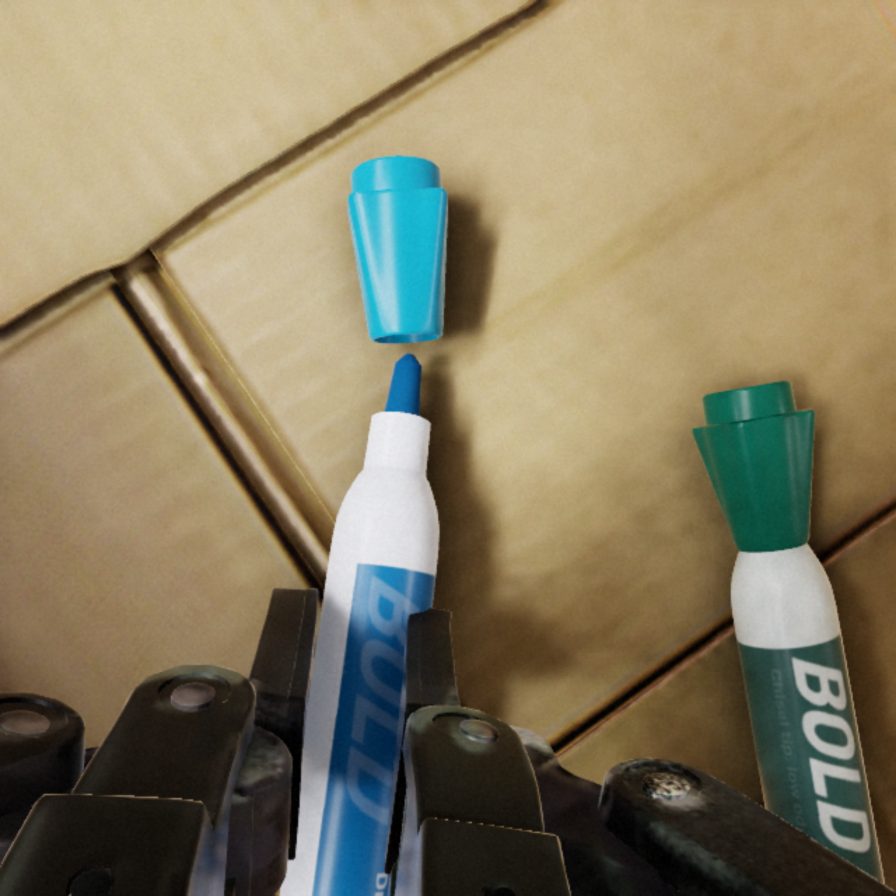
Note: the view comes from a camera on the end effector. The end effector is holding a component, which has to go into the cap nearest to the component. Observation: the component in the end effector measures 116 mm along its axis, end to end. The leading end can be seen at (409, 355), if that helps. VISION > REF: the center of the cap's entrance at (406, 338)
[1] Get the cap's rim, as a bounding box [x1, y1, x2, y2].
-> [374, 333, 438, 343]
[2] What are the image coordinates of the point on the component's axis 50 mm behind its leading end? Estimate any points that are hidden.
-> (372, 650)
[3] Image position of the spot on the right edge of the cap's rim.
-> (438, 336)
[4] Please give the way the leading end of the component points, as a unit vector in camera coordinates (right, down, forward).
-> [0.11, -0.96, 0.26]
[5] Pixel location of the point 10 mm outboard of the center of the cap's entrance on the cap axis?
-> (410, 397)
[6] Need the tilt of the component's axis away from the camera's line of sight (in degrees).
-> 69 degrees
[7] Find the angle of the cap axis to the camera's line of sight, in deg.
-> 82 degrees
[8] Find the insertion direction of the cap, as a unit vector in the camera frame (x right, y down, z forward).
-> [-0.06, -1.00, 0.00]
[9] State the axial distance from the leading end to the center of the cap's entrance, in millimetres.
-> 2 mm
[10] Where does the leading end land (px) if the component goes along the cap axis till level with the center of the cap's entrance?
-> (408, 340)
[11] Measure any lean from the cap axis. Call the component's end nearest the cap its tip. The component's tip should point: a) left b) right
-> a
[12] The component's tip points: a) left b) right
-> b
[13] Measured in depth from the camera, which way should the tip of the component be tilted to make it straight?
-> Toward the camera
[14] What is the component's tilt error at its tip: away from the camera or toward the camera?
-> The tip is off by 15° away from the camera.
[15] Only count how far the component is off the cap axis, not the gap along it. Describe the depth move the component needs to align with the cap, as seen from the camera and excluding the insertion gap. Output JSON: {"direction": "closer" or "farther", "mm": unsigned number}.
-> {"direction": "closer", "mm": 3}
